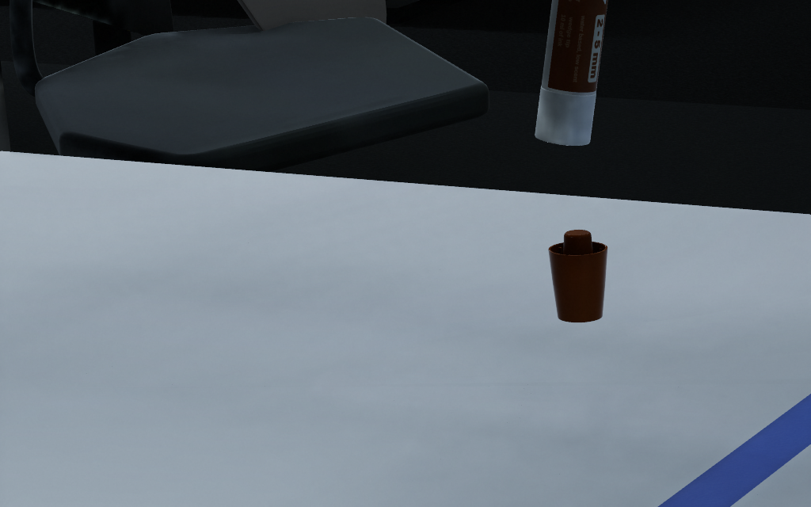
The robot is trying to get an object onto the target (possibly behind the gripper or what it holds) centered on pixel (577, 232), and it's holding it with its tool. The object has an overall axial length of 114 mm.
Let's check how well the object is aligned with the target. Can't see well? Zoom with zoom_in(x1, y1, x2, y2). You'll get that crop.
zoom_in(390, 0, 690, 300)
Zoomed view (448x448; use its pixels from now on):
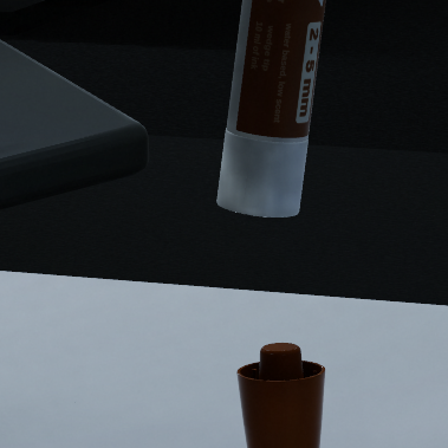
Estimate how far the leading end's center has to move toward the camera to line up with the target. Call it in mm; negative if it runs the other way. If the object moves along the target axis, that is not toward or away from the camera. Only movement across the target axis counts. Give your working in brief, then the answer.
Leading end at (257, 208), target at (280, 346)
Gap along the axis ≈ 31.4 mm
Pushed straight on, it lands at (262, 351)
Its miss has a component of 3.9 px toward the camera
Scale that way ≈ 1.12 px/mm
Offset = 3.9 / 1.12 = 3.5 mm
Final answer: -3.5
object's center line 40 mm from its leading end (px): (281, 24)
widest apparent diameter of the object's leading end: 83 px
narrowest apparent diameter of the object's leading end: 17 px
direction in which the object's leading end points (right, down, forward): [-0.11, 0.96, 0.24]
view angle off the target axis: 76°
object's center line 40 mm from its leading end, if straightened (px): (251, 23)
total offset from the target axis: 5.2 mm
